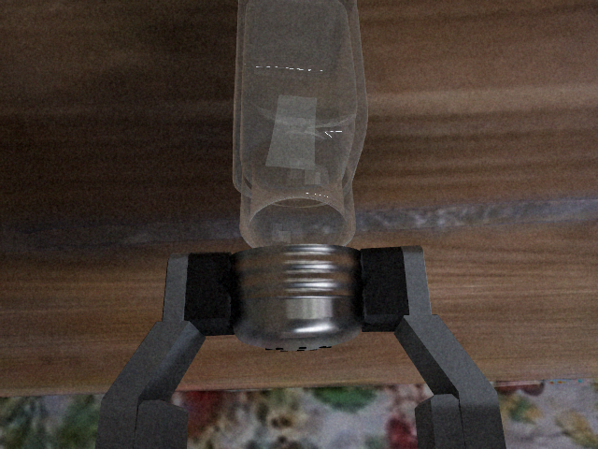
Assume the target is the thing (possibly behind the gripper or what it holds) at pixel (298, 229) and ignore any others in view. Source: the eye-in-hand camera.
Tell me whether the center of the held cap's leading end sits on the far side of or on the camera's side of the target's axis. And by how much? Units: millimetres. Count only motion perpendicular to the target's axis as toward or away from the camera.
camera's side, 0.3 mm
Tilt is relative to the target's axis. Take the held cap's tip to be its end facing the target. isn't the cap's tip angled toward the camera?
yes
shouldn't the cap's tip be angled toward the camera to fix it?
no
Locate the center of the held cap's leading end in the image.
[295, 257]
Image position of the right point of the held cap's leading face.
[361, 255]
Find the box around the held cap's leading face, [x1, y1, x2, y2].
[229, 244, 361, 267]
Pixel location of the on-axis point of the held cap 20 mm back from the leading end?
[298, 340]
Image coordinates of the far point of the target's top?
[298, 261]
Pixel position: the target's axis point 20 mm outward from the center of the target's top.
[299, 298]
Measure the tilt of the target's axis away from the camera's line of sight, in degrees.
54 degrees
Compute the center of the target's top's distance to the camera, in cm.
13.3 cm
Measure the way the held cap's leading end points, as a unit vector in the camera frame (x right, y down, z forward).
[-0.04, -0.97, 0.24]
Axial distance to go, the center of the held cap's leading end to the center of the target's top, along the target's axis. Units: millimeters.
8.7 mm
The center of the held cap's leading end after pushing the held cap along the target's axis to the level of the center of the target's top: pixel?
[294, 229]
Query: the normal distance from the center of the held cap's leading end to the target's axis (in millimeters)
0.9 mm
